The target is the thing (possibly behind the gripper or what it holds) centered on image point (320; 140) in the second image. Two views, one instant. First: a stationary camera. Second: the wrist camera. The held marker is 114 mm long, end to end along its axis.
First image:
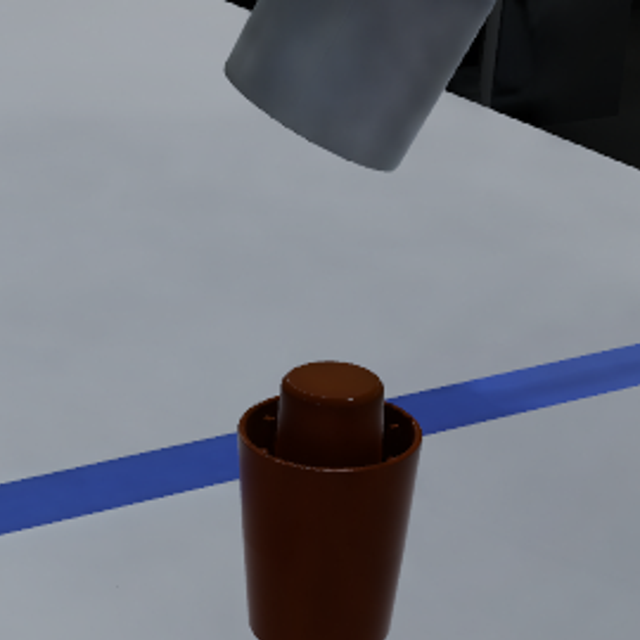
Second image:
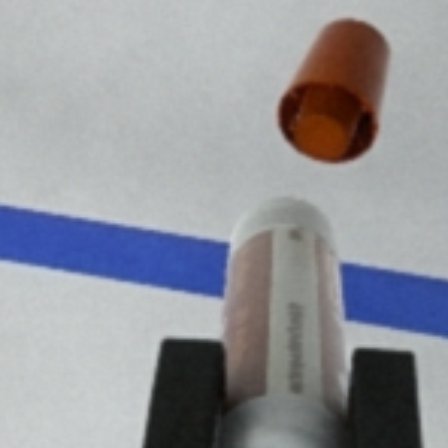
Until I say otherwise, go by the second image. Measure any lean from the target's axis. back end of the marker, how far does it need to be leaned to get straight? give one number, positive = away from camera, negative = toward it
+26.7°
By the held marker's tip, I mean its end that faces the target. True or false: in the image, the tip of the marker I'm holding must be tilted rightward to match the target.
True
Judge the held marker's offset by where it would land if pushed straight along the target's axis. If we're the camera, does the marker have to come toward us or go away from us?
toward us
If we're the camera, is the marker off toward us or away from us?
away from us
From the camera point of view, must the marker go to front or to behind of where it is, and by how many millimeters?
To front, 3.5 mm
